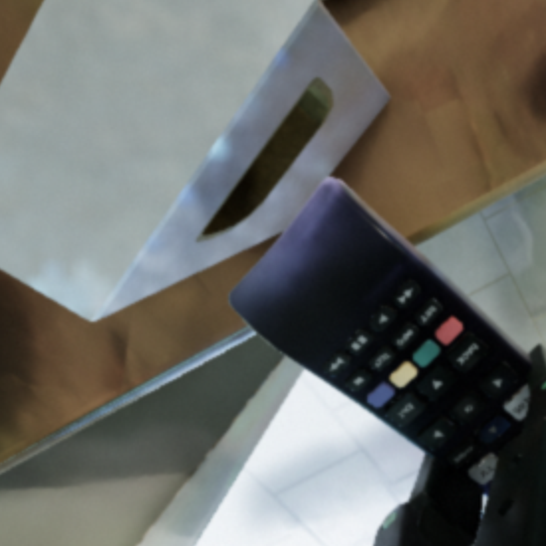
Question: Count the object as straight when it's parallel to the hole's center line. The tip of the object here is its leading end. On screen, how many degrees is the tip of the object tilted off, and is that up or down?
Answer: 2°, up

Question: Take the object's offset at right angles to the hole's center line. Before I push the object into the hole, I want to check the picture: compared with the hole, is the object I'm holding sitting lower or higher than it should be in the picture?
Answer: lower

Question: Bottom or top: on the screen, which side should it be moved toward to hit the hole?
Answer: top
